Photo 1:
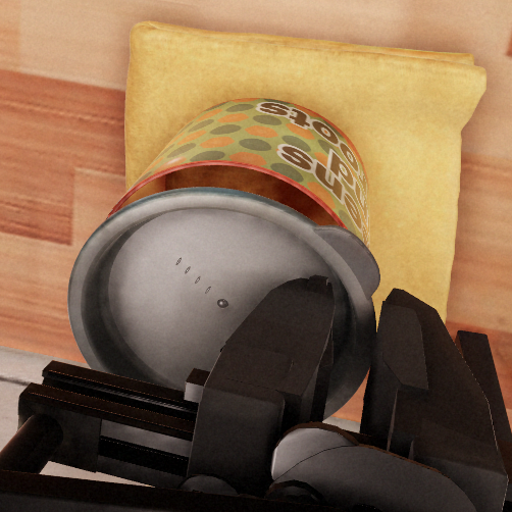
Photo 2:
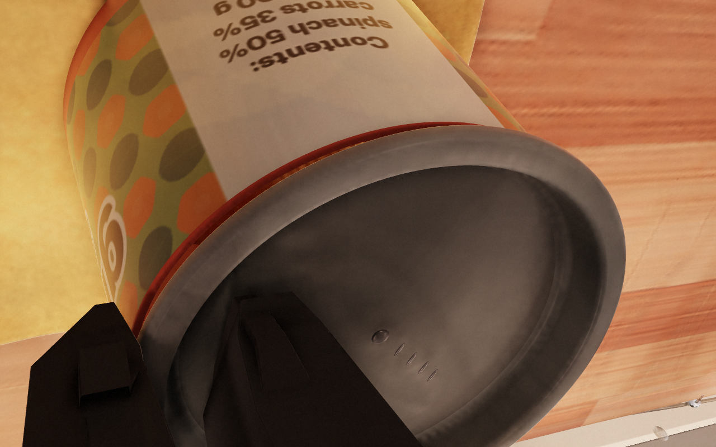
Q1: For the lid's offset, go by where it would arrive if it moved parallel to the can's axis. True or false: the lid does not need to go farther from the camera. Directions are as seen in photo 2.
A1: False

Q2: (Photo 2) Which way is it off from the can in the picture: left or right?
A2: Right

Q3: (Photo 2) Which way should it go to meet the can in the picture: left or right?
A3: Left

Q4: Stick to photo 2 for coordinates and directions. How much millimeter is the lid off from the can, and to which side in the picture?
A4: 1 mm to the right

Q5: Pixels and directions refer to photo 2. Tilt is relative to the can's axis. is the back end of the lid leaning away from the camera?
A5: no

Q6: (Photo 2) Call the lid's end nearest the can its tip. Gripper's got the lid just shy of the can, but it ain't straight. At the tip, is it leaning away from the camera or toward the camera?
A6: Away

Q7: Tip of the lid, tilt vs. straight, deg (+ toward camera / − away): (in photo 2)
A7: -6°
